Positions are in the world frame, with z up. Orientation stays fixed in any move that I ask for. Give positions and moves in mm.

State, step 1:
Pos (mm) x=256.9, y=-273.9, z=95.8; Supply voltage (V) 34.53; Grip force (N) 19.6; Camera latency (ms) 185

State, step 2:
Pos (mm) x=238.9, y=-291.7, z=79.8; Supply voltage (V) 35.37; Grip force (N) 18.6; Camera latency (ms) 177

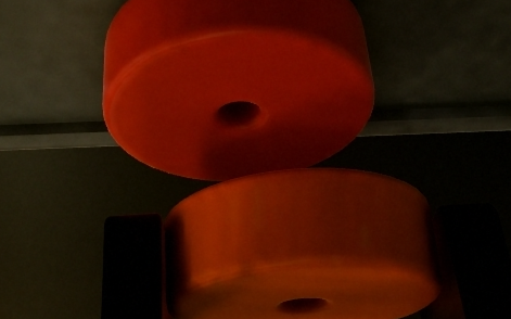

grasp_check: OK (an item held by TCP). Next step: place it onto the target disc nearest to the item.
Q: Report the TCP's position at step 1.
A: x=256.9, y=-273.9, z=95.8
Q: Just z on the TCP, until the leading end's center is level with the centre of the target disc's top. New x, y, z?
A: x=238.9, y=-291.7, z=71.8
